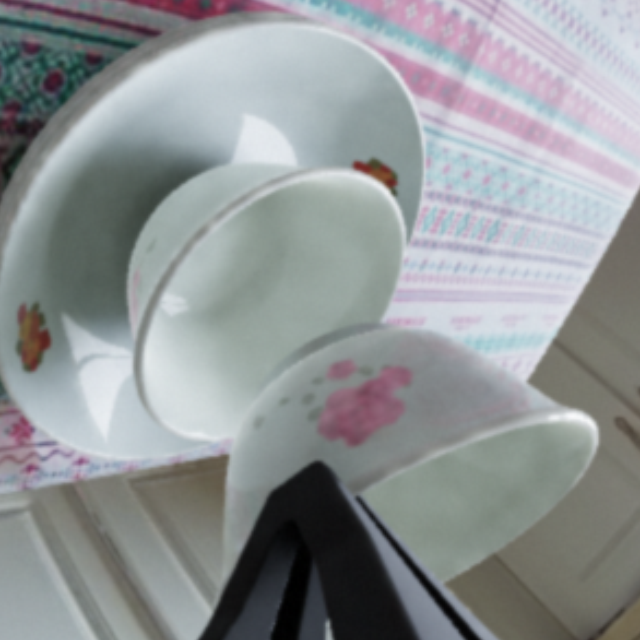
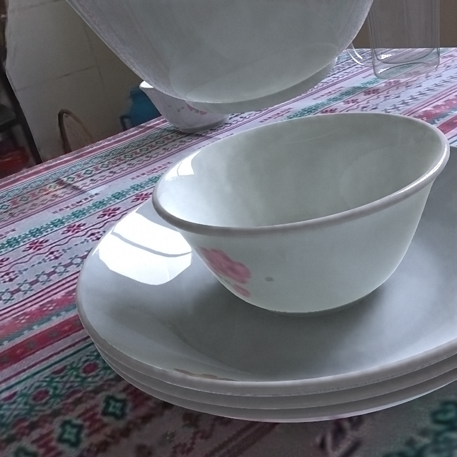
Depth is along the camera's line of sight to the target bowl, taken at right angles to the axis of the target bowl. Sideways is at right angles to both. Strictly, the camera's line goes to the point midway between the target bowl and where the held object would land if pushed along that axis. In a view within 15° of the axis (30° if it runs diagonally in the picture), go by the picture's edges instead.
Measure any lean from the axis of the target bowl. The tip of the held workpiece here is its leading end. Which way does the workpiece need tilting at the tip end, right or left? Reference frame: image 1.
Left
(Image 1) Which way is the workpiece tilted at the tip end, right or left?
Right
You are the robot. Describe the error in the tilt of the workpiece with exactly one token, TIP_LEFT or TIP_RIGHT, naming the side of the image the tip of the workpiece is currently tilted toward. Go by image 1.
TIP_RIGHT
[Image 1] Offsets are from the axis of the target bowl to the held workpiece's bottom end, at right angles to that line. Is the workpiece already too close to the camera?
Yes
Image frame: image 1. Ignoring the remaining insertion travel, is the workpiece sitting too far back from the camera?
No.
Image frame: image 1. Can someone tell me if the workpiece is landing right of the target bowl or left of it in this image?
It's landing left of it.
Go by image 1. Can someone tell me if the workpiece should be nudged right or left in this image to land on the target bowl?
It should be nudged right.
